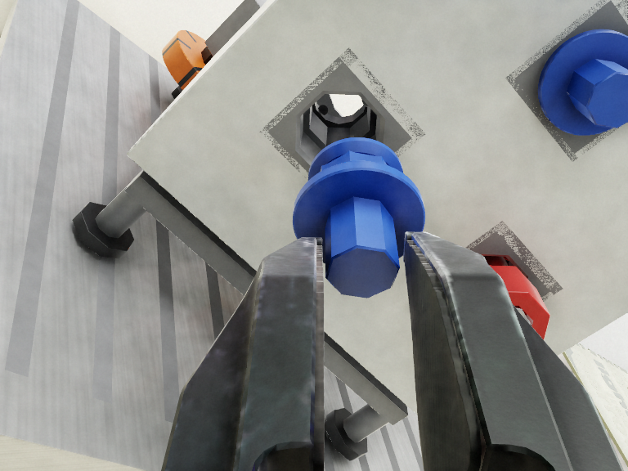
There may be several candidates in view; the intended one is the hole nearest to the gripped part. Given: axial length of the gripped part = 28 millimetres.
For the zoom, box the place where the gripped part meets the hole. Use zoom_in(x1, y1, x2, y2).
zoom_in(180, 0, 540, 360)
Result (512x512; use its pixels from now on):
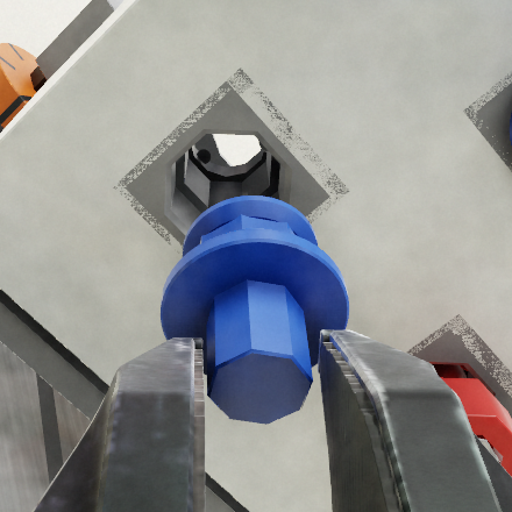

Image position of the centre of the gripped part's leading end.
[249, 244]

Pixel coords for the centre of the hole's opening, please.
[228, 191]

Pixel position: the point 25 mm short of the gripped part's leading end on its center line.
[258, 371]

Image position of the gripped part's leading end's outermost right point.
[312, 242]

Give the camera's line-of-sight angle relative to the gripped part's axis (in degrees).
35°

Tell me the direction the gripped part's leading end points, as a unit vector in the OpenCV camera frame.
[0.01, -0.65, 0.76]

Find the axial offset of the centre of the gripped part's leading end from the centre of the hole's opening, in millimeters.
28.9 mm

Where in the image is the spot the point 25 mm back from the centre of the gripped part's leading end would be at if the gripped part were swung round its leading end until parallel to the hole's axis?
[253, 329]

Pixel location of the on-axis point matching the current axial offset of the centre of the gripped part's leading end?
[227, 259]

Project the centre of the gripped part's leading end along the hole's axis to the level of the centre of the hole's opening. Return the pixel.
[246, 179]

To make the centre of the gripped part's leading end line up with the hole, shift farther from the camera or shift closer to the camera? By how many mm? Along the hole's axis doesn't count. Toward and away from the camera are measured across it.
Farther, 2.0 mm

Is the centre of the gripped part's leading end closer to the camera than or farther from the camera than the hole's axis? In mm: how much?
Closer, 2.0 mm

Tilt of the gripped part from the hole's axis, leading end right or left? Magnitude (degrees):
Left, 1°

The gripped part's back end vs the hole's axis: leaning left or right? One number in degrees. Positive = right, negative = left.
1

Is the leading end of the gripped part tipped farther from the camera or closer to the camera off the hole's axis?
Closer
